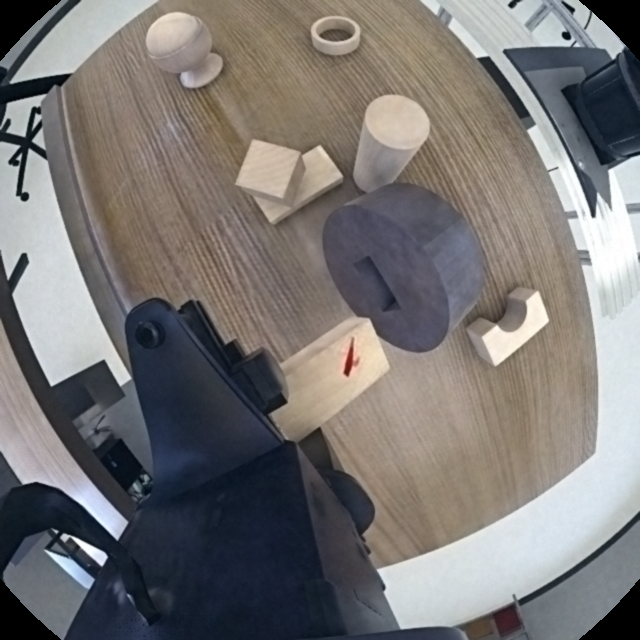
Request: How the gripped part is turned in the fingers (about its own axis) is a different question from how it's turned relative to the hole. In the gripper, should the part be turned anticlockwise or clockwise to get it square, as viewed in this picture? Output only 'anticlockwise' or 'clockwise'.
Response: anticlockwise
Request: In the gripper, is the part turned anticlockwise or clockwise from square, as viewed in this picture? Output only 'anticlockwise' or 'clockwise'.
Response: clockwise
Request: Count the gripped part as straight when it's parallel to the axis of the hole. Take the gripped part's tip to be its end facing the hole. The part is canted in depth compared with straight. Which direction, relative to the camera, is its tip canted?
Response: Away from the camera
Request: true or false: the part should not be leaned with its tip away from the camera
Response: true
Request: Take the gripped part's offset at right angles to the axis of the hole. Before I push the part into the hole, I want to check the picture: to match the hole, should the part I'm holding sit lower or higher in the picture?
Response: higher
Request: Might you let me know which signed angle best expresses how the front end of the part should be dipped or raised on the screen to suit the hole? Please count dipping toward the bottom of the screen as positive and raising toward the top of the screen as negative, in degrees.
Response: -2°
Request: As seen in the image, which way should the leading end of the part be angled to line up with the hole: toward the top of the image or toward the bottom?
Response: top
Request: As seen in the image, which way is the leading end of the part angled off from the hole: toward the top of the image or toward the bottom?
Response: bottom
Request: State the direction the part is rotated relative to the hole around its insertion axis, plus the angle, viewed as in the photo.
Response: clockwise, 10°
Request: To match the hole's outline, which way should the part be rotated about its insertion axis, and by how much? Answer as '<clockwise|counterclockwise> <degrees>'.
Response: counterclockwise 10
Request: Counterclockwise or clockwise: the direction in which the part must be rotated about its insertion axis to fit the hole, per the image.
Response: counterclockwise
